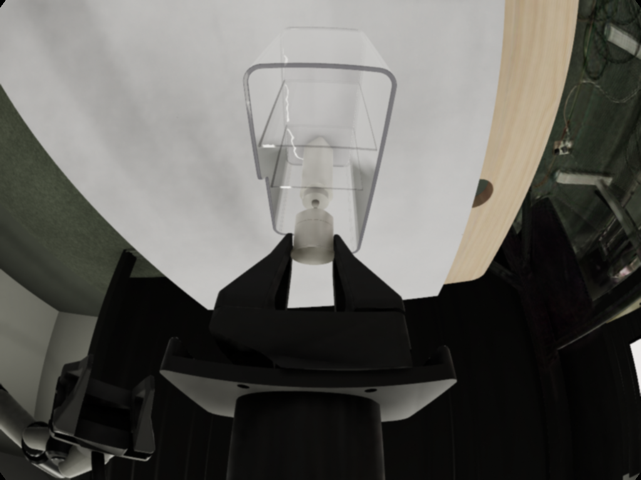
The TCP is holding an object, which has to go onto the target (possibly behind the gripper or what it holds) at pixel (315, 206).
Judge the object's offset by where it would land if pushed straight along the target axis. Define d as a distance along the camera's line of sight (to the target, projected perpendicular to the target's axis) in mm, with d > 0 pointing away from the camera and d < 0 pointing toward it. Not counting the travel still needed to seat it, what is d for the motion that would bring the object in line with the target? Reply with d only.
8.6
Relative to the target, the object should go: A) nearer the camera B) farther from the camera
B
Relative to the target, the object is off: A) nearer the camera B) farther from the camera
A
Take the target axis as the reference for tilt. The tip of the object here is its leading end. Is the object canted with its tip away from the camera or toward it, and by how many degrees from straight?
Tip toward the camera, 10°
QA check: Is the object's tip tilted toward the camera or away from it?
The tip is tilted 10° toward the camera.
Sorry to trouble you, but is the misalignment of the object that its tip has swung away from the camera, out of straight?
No
